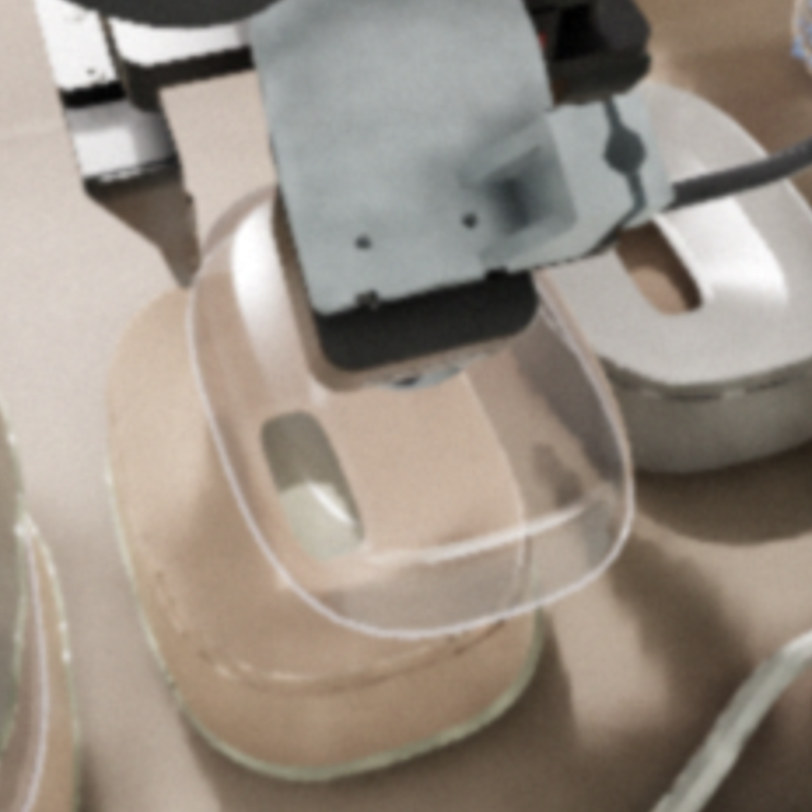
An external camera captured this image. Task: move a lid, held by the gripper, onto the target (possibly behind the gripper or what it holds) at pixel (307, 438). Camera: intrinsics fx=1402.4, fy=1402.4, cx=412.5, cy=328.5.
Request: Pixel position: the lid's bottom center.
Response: (399, 386)
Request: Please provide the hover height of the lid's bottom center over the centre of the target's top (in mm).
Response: 10 mm
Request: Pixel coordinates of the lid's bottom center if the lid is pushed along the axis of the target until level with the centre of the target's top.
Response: (399, 412)
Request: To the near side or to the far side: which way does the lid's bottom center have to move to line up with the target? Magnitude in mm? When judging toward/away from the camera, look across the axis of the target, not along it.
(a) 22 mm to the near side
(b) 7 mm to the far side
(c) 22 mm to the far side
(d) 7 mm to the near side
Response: d
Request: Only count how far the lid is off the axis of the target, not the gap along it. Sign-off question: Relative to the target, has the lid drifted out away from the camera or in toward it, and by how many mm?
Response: Out away from the camera, 7 mm
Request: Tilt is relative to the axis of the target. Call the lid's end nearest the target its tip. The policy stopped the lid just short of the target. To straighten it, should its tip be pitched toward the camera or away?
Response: Its tip should be pitched toward the camera.
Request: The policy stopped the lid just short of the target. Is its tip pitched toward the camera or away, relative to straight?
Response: Its tip is pitched away from the camera.
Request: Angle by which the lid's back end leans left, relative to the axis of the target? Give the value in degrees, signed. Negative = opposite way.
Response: -0.6
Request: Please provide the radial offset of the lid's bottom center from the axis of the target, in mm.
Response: 24 mm
